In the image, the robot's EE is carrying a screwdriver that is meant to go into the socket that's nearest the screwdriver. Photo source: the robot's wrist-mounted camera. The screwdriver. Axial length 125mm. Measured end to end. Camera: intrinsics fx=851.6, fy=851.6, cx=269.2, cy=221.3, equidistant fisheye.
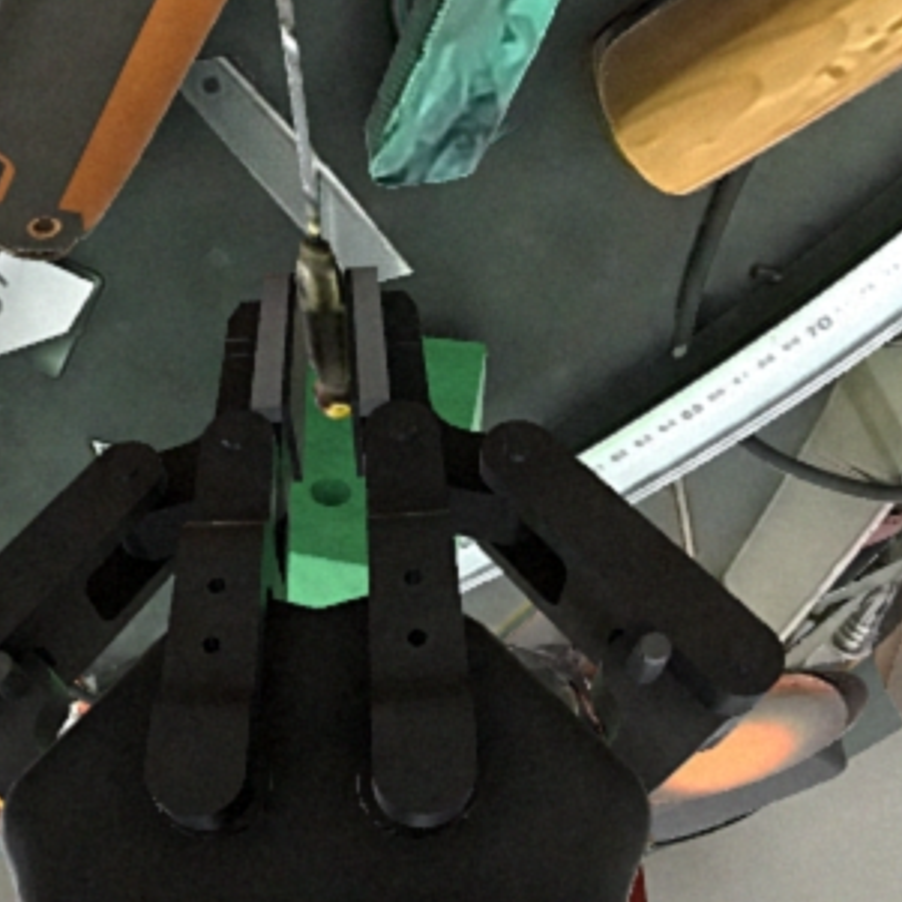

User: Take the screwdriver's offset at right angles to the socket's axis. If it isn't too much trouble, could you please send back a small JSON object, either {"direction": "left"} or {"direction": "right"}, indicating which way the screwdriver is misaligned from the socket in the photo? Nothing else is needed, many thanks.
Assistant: {"direction": "right"}
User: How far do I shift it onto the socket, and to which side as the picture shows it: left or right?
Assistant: 3.5 mm to the left
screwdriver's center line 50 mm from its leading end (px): [315, 245]
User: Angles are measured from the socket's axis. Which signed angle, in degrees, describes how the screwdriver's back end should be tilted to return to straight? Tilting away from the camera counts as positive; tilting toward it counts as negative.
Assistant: +4°
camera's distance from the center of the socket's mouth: 22.0 cm
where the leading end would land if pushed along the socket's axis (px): [344, 490]
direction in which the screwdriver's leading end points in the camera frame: [0.13, 0.76, 0.64]
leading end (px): [336, 408]
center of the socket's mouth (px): [330, 491]
